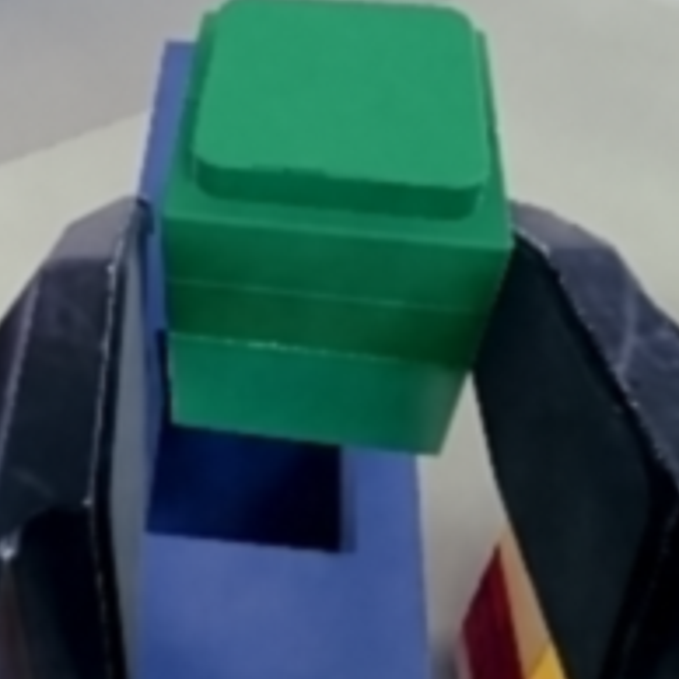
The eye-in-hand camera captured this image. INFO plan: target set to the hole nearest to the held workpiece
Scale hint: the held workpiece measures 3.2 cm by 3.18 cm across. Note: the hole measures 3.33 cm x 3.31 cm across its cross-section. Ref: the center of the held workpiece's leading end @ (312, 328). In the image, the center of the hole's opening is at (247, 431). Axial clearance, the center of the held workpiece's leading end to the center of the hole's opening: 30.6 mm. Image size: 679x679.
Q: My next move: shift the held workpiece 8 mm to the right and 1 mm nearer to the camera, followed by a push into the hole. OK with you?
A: No. That move goes the wrong way. Swing the held workpiece's back end 4 deg nearer to the camera, pivoting on its leading end. Turn it 2 deg anticlockwise, as seen from its back end. Shift the held workpiece 8 mm to the left and 1 mm nearer to the camera. Then guide it straight in.
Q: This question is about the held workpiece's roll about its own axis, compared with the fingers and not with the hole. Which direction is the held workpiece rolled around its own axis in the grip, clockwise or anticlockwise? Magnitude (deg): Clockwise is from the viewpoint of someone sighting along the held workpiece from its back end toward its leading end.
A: Clockwise, 9 deg
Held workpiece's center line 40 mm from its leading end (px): (338, 101)
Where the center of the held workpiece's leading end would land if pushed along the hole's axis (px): (299, 428)
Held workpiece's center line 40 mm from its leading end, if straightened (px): (338, 121)
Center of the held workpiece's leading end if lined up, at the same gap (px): (250, 332)
